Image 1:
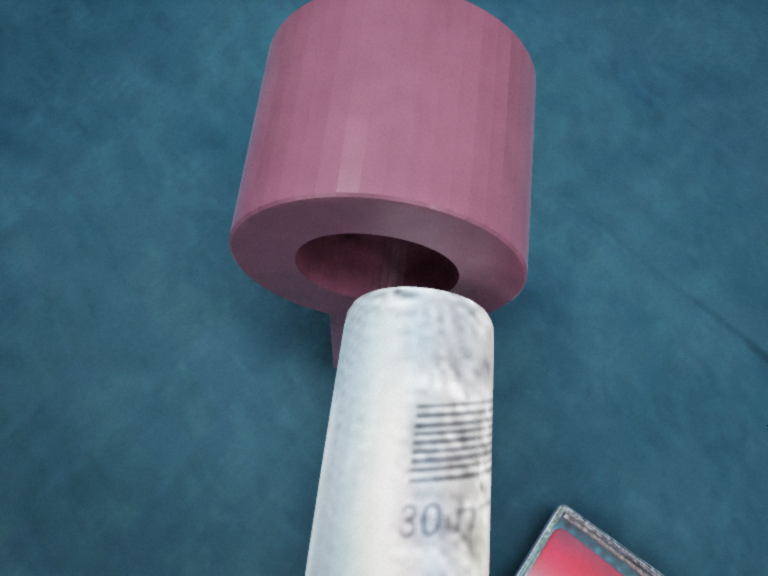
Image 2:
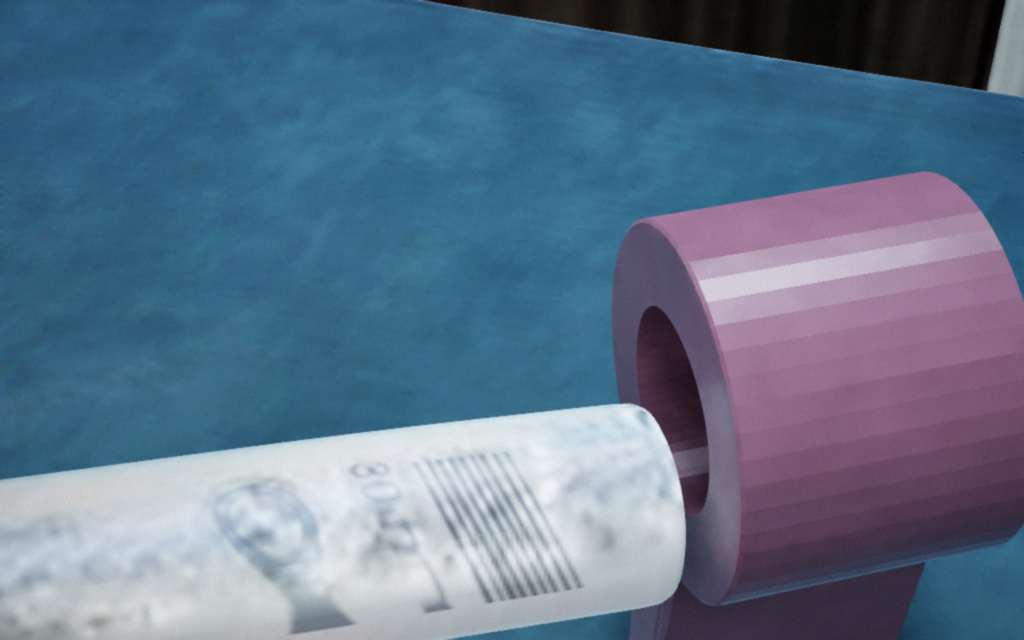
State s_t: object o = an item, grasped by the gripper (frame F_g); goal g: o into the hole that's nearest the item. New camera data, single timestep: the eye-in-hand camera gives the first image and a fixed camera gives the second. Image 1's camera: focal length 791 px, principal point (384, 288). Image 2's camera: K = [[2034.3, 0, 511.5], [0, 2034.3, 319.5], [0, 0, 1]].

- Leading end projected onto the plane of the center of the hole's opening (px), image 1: (422, 292)
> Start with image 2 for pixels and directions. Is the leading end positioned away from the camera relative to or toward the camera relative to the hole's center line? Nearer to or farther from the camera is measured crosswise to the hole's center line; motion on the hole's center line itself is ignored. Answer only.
Toward
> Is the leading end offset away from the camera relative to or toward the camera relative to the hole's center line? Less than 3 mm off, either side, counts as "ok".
ok
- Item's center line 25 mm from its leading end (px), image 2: (515, 521)
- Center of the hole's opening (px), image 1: (376, 271)
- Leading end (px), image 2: (652, 502)
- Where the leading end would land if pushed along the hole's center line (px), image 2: (689, 494)
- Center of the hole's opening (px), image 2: (671, 412)
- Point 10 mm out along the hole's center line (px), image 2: (617, 422)
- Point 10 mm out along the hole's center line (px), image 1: (371, 310)
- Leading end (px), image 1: (419, 318)
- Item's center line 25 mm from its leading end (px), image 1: (410, 417)
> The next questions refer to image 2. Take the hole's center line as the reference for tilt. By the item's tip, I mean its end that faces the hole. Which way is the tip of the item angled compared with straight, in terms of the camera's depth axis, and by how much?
Away from the camera, 4°
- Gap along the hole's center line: 6.8 mm
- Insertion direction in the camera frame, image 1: [0.11, -0.91, 0.39]
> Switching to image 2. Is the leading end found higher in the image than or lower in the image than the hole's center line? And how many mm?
14.7 mm lower
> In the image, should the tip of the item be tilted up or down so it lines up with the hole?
up
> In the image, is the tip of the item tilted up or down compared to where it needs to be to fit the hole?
down
